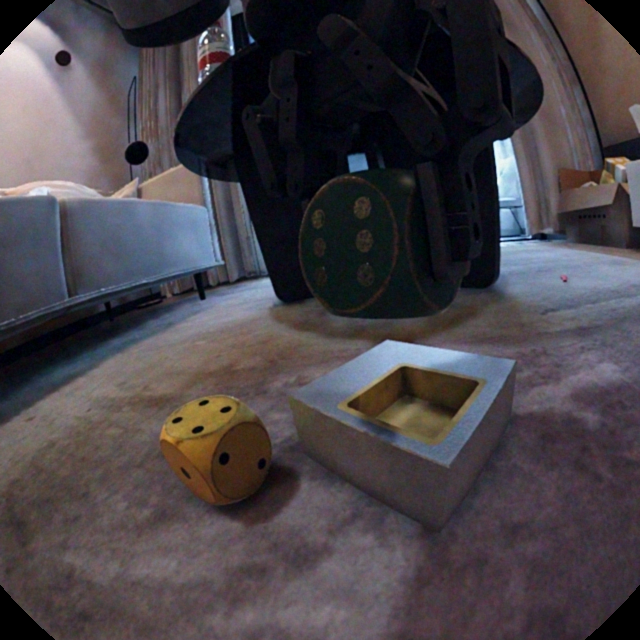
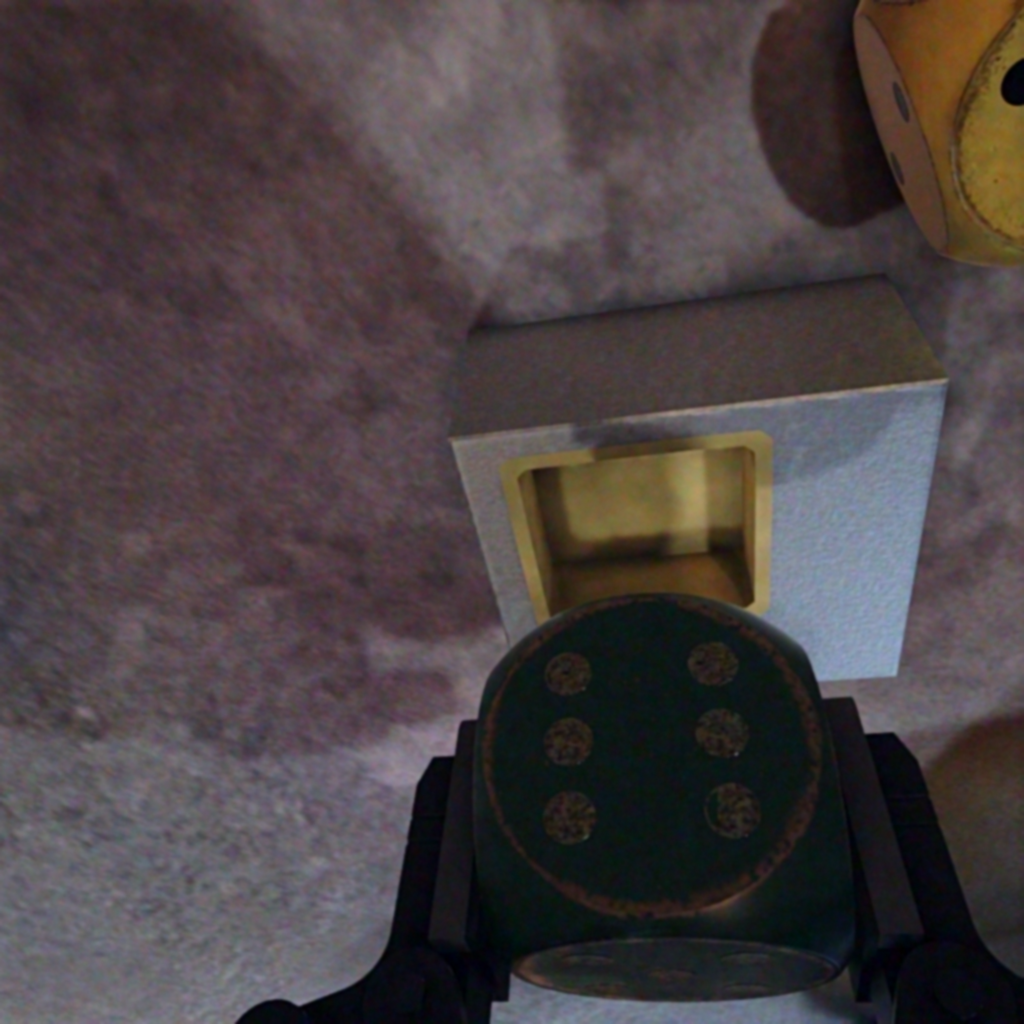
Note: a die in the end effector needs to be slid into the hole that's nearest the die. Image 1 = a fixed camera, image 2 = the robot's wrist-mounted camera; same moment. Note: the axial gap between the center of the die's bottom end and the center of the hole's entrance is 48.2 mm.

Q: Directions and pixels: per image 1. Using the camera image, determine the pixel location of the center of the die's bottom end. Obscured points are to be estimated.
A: (386, 310)
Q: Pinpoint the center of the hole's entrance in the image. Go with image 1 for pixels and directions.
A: (415, 394)
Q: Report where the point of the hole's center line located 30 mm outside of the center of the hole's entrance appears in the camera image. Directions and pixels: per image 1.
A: (412, 338)
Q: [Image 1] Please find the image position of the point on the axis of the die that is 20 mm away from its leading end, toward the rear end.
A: (385, 260)
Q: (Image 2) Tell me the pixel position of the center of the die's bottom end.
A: (647, 662)
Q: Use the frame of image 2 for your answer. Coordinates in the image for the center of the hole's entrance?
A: (642, 543)
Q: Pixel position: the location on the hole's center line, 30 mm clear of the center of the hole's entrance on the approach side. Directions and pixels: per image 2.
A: (650, 643)
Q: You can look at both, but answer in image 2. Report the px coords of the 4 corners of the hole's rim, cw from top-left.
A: (514, 470), (755, 443), (755, 608), (550, 624)
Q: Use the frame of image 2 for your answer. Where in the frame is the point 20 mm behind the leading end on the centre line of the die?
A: (655, 772)
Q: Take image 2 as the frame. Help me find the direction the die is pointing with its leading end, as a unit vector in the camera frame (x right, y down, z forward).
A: [0.03, -0.78, 0.62]
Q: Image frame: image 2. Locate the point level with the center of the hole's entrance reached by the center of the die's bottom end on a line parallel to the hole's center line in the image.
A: (633, 488)
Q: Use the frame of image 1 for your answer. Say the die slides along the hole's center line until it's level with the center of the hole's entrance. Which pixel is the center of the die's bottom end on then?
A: (396, 412)
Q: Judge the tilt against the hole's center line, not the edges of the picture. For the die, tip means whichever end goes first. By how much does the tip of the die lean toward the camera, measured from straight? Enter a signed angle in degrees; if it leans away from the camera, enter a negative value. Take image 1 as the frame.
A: 8°
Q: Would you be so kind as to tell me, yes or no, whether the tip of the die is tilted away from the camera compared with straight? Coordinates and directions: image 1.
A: No
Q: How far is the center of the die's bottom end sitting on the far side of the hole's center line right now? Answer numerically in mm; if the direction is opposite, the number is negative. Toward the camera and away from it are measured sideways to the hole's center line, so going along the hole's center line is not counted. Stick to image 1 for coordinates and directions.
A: -14.0
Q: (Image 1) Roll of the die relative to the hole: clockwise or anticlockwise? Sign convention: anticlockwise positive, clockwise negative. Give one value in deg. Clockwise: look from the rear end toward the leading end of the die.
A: 1
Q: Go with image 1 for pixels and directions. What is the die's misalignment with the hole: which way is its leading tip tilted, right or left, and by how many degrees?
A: Left, 6 degrees
